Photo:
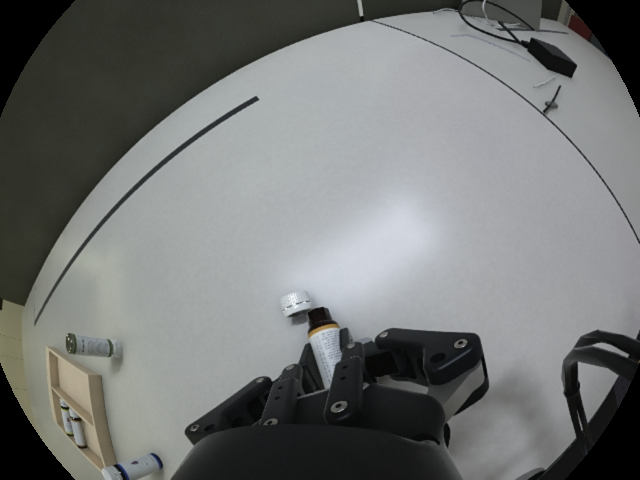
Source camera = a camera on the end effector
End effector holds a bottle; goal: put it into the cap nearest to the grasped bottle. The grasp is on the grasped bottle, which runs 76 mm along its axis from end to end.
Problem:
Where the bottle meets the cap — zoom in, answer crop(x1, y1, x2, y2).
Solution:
crop(260, 290, 360, 390)
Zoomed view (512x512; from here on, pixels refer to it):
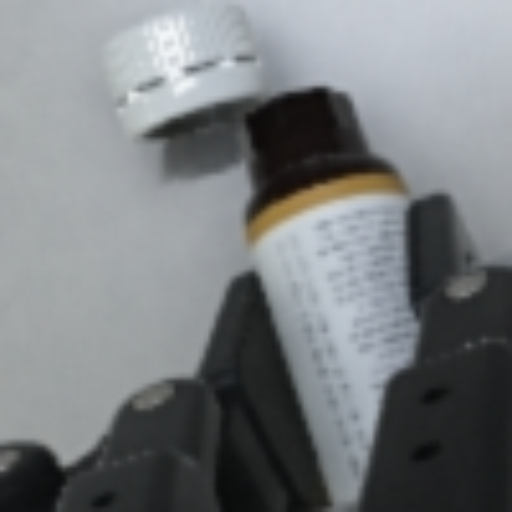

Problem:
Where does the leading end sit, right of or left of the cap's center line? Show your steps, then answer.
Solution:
Leading end at [293, 116], cap at [202, 119]
Gap along the axis ≈ 3.6 mm
Pushed straight in, it lands at [285, 94]
Its miss has a component of 86.4 px right
Scale that way ≈ 6.73 px/mm
Offset = 86.4 / 6.73 = 12.8 mm
Answer: Right

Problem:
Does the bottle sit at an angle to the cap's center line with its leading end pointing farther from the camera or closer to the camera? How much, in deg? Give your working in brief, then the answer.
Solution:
If it were straight, the bottle would be seen about 82° from end-on
It's seen about 65° from end-on
Its back end leans 82 - 65 = 17° closer to the camera, so its leading end points farther from the camera
Answer: Farther, 17 degrees
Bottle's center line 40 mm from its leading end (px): [379, 362]
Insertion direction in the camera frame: [-0.34, -0.85, 0.41]
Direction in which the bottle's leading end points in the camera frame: [-0.30, -0.69, 0.66]
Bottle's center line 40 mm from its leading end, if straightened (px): [387, 366]
